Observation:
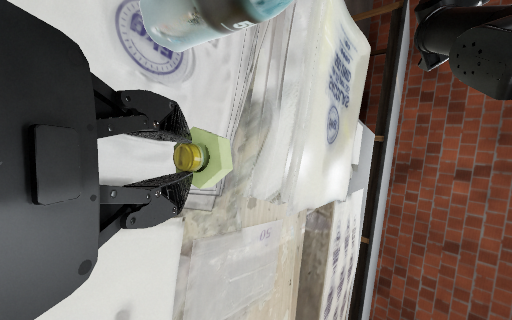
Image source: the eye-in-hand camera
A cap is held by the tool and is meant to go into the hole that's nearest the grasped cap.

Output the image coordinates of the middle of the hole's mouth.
(196, 157)

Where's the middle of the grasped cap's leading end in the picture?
(193, 157)

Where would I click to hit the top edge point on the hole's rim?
(197, 141)

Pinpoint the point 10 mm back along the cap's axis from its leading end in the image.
(185, 157)

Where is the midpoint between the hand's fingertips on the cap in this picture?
(188, 157)

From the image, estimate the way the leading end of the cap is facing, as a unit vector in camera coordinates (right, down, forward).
[0.42, -0.03, 0.91]

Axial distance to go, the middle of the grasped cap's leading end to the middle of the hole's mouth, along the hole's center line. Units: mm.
3 mm

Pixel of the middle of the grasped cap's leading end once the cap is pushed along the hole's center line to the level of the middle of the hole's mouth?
(194, 157)

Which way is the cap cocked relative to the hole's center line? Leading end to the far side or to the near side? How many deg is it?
4 degrees to the near side

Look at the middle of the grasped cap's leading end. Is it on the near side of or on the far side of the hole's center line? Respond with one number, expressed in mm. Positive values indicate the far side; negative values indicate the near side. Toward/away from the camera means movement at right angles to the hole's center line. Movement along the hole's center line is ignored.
+2
